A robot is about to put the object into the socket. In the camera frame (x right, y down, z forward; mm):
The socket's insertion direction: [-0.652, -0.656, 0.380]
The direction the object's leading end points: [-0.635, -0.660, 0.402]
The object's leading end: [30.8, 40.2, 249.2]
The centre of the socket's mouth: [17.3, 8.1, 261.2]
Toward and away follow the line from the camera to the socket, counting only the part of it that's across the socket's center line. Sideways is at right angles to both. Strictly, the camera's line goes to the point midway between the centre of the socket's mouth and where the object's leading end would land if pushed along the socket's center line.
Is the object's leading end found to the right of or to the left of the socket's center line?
left

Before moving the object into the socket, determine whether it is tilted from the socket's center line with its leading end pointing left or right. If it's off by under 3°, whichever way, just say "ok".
ok

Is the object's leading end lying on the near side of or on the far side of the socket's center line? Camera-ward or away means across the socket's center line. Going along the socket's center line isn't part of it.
far side

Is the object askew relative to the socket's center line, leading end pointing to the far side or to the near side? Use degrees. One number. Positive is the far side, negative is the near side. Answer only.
+1
